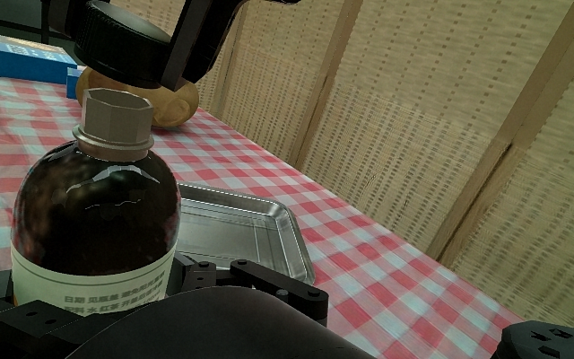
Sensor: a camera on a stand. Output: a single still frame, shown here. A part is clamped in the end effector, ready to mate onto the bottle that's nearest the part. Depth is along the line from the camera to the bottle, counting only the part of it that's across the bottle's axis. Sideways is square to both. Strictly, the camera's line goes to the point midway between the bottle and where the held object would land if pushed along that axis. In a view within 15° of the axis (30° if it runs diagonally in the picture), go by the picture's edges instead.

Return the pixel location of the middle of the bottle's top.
(120, 98)

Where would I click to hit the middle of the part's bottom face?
(121, 68)

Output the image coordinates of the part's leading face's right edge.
(162, 84)

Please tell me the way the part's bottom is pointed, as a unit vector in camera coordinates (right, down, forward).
[-0.50, 0.78, 0.38]

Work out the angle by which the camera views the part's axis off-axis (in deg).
72°

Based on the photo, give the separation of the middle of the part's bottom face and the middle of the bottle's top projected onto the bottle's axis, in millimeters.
12 mm

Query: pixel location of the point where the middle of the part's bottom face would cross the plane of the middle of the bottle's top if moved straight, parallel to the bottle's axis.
(117, 98)

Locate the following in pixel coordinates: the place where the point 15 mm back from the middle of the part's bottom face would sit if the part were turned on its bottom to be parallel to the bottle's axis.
(126, 24)

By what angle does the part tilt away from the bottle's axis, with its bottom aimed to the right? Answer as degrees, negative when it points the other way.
-9

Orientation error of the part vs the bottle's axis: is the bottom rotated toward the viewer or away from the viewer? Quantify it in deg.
Away, 8°

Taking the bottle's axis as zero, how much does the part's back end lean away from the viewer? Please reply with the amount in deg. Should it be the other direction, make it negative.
-8

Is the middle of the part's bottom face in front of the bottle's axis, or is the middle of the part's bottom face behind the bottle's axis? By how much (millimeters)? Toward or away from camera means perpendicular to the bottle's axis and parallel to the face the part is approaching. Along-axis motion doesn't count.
In front, 1 mm
